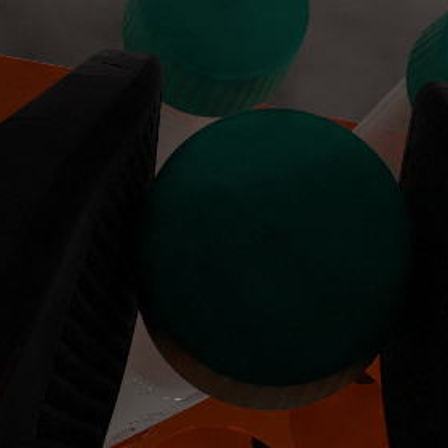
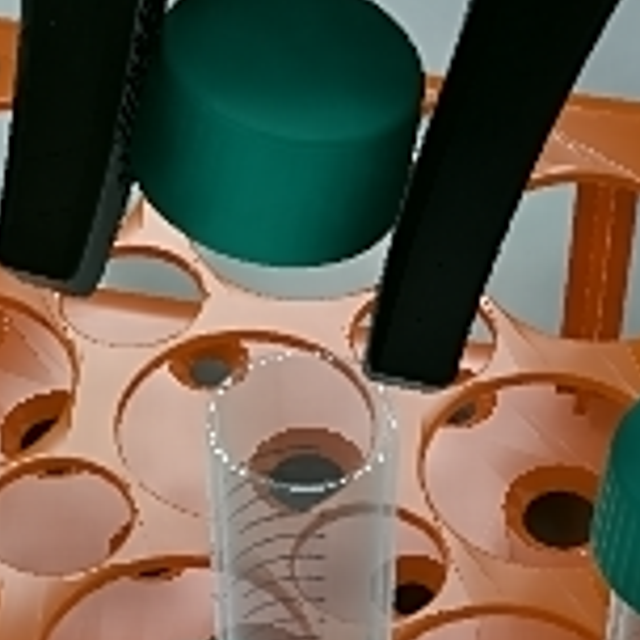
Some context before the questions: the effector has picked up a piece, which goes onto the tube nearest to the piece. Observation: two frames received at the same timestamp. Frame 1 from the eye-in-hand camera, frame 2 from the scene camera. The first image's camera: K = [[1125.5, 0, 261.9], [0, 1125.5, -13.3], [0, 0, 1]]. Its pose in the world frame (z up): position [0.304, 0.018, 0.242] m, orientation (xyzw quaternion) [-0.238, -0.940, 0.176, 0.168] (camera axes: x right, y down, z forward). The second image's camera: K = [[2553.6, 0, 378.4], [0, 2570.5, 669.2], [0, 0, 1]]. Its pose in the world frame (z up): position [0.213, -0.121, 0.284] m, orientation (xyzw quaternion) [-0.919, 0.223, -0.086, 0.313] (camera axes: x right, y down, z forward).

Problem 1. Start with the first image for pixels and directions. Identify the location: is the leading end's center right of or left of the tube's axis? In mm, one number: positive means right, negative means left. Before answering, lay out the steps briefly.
Leading end at x=269, y=268, tube at x=181, y=315
Gap along the axis ≈ 26.9 mm
Pushed straight on, it lands at x=205, y=319
Its miss has a component of 24.7 px right
Scale that way ≈ 9.8 px/mm
Offset = 24.7 / 9.8 = 2.5 mm
Answer: 2.5

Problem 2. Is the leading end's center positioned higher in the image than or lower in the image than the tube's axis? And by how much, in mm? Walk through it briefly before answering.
Leading end at x=269, y=268, tube at x=181, y=315
Gap along the axis ≈ 26.9 mm
Pushed straight on, it lands at x=205, y=319
Its miss has a component of 3.5 px down in the image
Scale that way ≈ 10.24 px/mm
Offset = 3.5 / 10.24 = 0.3 mm
Answer: lower, 0.3 mm

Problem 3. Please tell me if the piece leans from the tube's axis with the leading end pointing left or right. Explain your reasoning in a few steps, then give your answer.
Leading end at x=269, y=268
10 mm back along its center line: x=275, y=241
If it were straight, that would be at x=301, y=242
The difference has a component of 25.5 px left
At about 13.5 px/mm, that's 25.5 / 13.5 = 1.9 mm
Its back end leans asin(1.9 / 10) = 11° that way, so its leading end points right
Answer: right

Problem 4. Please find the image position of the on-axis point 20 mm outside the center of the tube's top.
x=220, y=278

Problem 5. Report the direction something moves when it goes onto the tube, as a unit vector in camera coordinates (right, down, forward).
[-0.23, 0.41, 0.88]

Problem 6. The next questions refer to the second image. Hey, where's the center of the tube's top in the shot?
x=302, y=420

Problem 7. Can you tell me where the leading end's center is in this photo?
x=267, y=169

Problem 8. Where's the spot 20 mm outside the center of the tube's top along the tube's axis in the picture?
x=301, y=242

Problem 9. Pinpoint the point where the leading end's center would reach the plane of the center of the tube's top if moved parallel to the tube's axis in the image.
x=272, y=415

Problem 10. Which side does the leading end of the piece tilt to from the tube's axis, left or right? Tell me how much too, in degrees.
left, 11 degrees

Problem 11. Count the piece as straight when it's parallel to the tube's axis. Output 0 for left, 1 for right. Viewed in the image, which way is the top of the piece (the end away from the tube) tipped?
1
